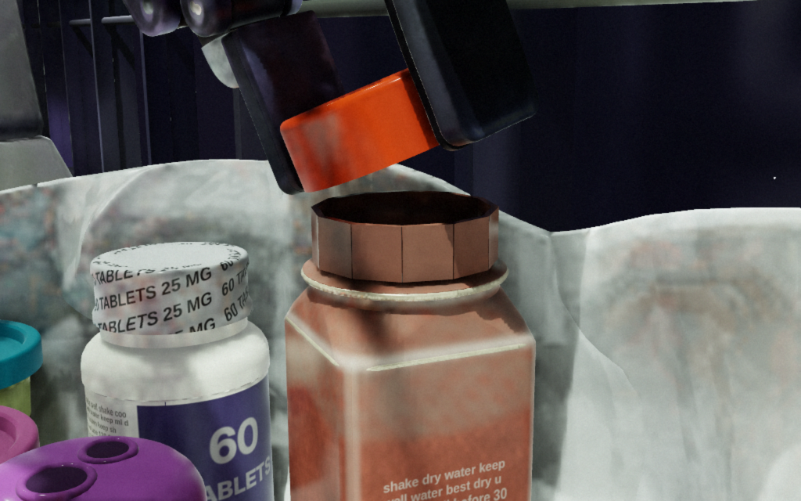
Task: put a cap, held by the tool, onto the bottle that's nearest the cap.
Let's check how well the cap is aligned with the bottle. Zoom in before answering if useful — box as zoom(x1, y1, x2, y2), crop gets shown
zoom(250, 0, 560, 310)
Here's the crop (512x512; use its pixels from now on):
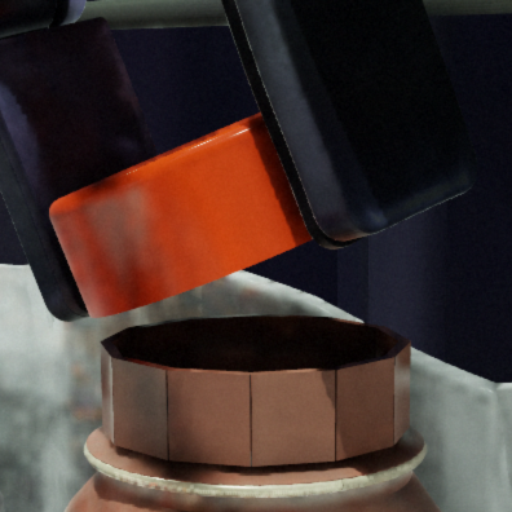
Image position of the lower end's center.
(257, 246)
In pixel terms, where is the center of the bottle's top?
(255, 339)
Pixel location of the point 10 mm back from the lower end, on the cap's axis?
(225, 170)
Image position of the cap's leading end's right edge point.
(426, 176)
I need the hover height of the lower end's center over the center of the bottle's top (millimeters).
11.4
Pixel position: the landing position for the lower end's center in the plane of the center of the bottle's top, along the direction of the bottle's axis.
(258, 339)
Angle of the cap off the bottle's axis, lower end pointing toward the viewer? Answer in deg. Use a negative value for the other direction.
1
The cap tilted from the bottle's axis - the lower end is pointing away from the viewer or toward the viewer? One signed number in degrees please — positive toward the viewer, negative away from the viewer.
1
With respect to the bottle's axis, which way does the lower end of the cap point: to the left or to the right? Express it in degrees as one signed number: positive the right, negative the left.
22
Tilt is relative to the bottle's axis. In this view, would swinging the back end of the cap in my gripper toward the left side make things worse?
Yes
